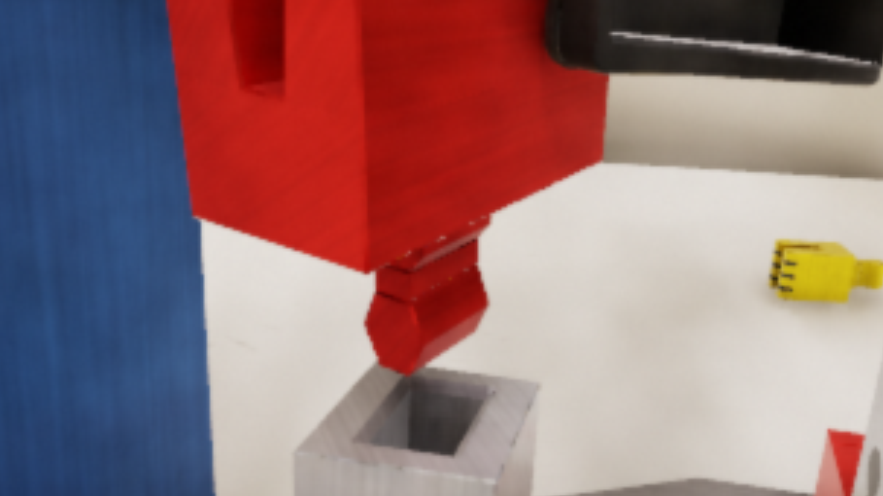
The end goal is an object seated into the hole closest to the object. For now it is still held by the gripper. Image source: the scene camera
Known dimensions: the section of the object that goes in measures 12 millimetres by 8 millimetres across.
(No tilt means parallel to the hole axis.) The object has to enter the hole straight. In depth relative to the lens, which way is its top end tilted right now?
Toward the lens
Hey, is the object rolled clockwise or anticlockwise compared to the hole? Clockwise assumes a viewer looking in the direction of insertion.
Clockwise
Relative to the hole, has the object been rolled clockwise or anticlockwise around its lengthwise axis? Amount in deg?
Clockwise, 20°
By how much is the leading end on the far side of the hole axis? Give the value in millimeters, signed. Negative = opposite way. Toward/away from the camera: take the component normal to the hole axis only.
3.1
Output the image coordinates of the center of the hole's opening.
(429, 412)
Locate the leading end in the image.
(429, 349)
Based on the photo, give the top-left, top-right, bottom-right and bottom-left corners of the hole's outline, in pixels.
(407, 377), (492, 389), (456, 454), (357, 439)
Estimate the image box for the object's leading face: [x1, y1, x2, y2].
[373, 321, 480, 380]
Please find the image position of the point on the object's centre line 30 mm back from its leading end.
(428, 85)
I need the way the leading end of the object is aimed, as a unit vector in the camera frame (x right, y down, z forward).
[-0.09, 0.92, 0.39]
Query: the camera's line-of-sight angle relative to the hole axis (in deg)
60°
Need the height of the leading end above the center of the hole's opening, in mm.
6.4 mm
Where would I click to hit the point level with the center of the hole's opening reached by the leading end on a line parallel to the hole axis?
(427, 399)
